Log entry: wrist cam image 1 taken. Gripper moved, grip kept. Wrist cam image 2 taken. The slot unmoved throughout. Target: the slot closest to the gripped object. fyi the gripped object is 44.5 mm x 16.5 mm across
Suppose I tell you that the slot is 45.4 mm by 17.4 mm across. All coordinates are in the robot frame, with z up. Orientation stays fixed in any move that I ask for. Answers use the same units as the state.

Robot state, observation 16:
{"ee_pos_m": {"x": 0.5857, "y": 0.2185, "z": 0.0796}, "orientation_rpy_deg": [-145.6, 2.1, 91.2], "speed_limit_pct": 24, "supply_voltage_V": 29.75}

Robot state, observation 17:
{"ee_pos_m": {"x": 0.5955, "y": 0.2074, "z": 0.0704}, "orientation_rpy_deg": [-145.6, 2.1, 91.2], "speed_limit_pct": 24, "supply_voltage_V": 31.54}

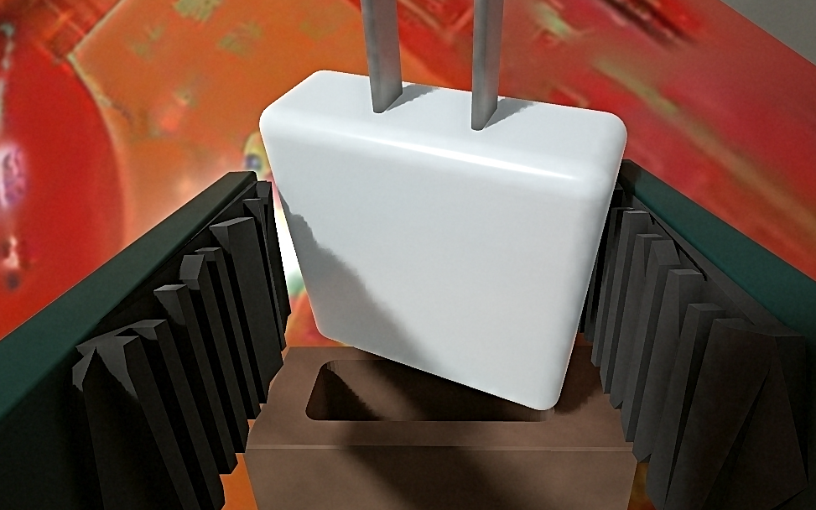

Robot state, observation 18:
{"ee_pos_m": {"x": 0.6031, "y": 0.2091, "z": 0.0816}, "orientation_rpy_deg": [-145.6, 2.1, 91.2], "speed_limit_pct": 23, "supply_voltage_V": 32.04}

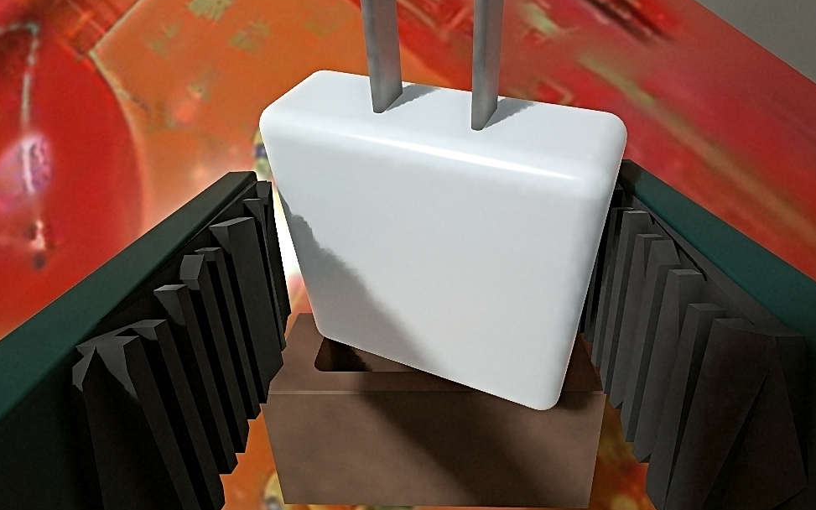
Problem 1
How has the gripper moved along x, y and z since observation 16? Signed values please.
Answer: {"x": 0.0174, "y": -0.0094, "z": 0.0020}
